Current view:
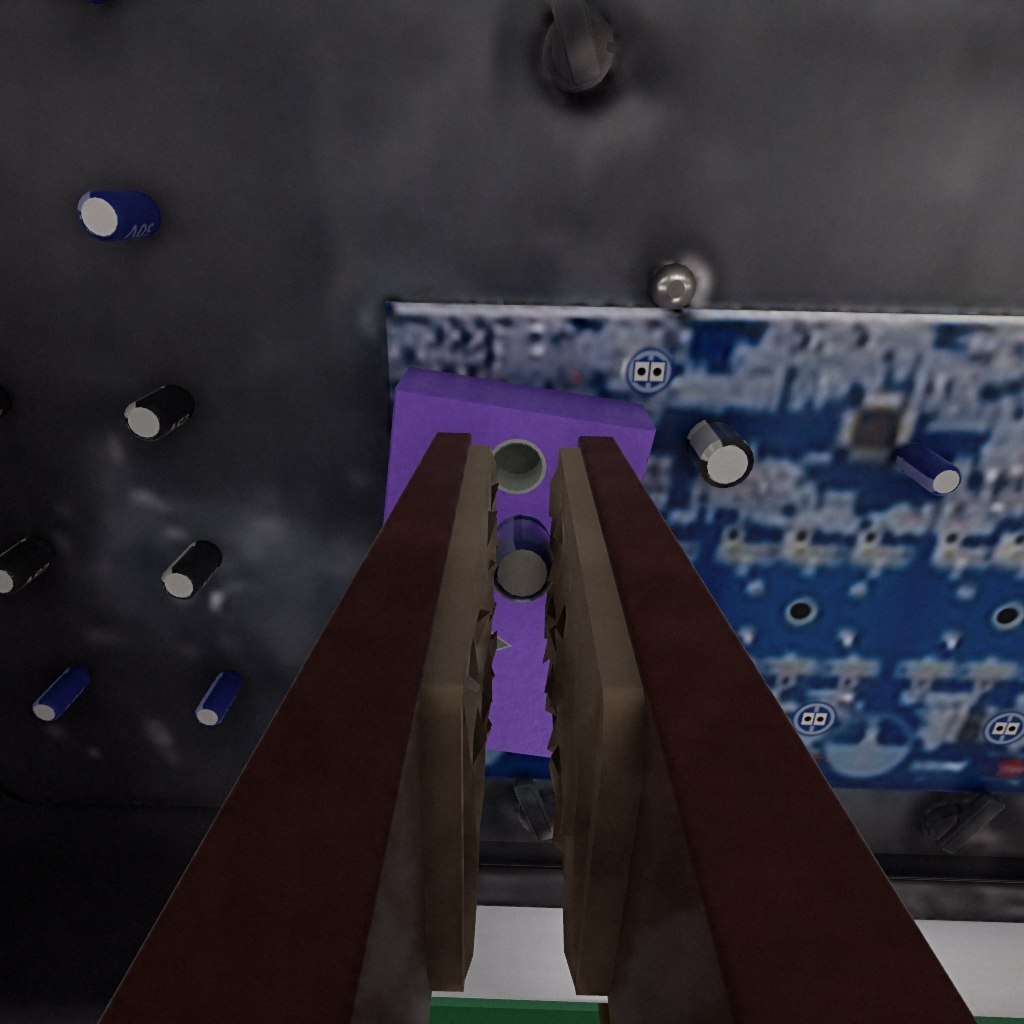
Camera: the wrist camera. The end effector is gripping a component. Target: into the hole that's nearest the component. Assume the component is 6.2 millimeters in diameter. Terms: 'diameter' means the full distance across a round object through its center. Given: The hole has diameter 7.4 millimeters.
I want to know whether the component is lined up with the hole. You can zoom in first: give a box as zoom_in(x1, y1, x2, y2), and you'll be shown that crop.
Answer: zoom_in(410, 350, 720, 660)
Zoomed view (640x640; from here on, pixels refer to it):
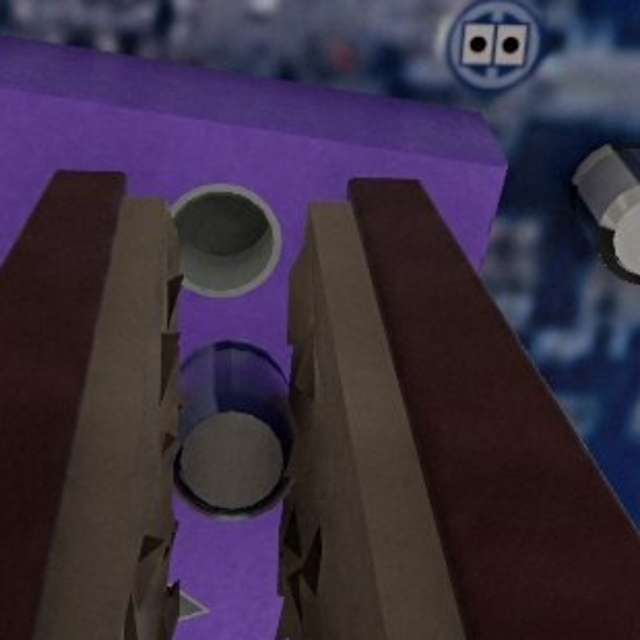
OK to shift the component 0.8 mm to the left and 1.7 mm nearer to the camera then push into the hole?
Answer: Not yet. That move goes the wrong way. Swing the component's rear end 11.3 degrees further from the camera, pivoting on its leading end. Shift the component 0.8 mm to the left and 1.7 mm further from the camera. Then slide it straight in.
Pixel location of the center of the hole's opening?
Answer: (220, 241)
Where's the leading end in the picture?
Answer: (229, 393)
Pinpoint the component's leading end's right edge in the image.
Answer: (289, 395)
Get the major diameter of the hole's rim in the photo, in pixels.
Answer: 107 px
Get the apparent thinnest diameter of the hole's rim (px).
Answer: 98 px
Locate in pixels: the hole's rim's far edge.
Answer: (219, 290)
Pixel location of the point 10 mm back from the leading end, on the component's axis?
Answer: (231, 454)
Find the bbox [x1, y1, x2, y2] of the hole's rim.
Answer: [167, 191, 273, 290]
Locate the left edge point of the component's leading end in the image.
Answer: (169, 392)
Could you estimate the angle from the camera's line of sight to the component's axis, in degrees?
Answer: 16.1 degrees
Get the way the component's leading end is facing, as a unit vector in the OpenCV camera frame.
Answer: [0.00, -0.24, 0.97]
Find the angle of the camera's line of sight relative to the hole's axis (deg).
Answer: 21.3 degrees
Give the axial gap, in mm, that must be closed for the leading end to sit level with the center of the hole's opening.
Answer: 26.4 mm
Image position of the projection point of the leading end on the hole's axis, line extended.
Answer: (213, 421)
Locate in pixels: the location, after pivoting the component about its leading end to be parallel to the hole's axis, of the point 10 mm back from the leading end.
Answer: (227, 493)
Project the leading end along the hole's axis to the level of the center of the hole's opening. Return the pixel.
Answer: (233, 219)
